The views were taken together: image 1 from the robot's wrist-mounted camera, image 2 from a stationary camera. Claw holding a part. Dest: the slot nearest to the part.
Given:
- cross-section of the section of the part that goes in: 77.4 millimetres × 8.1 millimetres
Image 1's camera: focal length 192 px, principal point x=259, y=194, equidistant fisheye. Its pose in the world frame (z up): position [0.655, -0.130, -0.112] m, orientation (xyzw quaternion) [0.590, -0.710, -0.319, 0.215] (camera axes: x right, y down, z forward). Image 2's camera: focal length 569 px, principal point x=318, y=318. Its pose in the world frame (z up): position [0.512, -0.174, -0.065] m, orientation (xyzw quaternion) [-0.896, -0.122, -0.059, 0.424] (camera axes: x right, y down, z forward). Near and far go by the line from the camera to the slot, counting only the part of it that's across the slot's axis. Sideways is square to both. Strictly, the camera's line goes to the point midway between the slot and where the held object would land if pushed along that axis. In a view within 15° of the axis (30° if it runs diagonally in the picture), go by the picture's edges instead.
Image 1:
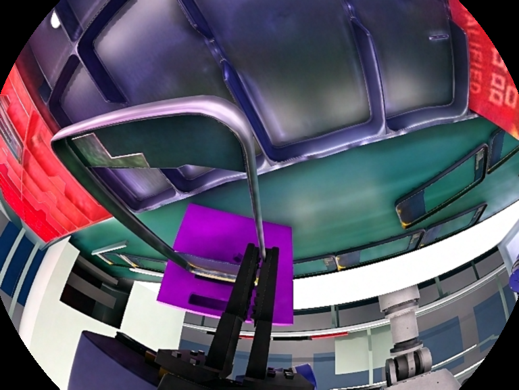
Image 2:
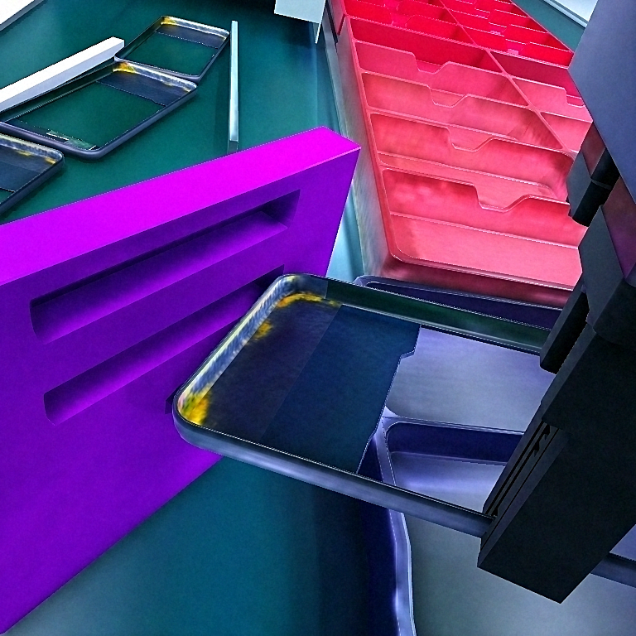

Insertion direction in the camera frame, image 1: [-0.28, 0.66, 0.69]
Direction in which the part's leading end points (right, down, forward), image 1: [0.06, 0.58, 0.81]

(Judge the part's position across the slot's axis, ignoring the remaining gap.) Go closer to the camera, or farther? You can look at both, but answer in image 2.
Closer.

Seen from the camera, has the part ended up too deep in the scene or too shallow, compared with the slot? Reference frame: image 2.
Too deep
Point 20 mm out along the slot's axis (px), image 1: x=238, y=274
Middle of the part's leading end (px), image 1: x=228, y=277

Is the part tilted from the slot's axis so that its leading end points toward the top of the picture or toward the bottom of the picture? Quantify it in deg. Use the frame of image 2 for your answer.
Down, 21°

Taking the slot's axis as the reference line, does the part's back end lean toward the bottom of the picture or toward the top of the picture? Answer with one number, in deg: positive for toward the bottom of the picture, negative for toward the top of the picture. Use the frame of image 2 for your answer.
-21

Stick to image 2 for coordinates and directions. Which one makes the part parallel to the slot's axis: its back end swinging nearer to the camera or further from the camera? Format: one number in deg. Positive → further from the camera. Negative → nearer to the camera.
-4

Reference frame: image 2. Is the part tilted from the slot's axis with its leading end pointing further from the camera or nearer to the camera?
Nearer
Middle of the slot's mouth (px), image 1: x=234, y=280
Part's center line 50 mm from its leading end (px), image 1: x=213, y=263
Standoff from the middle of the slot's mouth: 10 mm
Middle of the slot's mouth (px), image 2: x=184, y=334
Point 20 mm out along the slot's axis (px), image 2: x=236, y=375
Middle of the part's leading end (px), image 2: x=232, y=337

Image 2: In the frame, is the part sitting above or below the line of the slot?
Above

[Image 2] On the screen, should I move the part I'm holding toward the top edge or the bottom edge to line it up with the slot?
bottom

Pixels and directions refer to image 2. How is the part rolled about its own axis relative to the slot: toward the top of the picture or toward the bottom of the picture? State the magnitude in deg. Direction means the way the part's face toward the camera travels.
Up, 4°

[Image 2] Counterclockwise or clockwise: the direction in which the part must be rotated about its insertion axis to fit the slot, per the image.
counterclockwise
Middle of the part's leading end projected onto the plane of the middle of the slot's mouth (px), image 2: x=207, y=318
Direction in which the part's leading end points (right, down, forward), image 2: [-0.95, -0.23, 0.22]
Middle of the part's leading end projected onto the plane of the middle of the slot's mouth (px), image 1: x=226, y=280
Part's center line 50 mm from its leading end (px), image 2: x=410, y=384

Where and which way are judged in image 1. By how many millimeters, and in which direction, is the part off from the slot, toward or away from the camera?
4 mm toward the camera

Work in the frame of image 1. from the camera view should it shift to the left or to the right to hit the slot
to the right

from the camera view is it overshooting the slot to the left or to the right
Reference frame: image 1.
to the left

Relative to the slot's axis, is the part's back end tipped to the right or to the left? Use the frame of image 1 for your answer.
Left

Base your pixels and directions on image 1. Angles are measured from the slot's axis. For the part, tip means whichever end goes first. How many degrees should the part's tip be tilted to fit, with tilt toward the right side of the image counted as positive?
-15°
